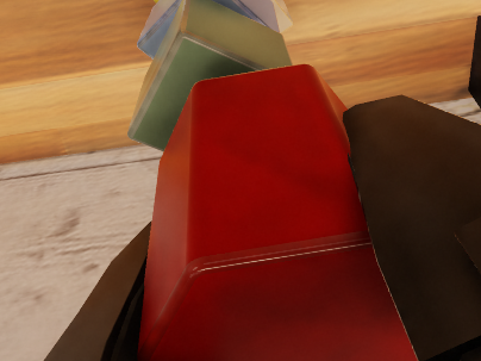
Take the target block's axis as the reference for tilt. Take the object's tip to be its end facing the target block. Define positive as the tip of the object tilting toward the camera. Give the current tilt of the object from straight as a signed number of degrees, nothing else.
3
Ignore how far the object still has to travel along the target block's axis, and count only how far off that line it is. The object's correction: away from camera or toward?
Toward the camera.
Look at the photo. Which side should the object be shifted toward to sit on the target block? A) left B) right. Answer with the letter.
A
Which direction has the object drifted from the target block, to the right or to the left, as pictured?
It has drifted to the right.
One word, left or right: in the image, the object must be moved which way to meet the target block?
left
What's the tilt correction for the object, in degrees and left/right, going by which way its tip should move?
2° right
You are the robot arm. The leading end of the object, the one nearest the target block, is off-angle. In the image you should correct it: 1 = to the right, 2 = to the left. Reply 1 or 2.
1
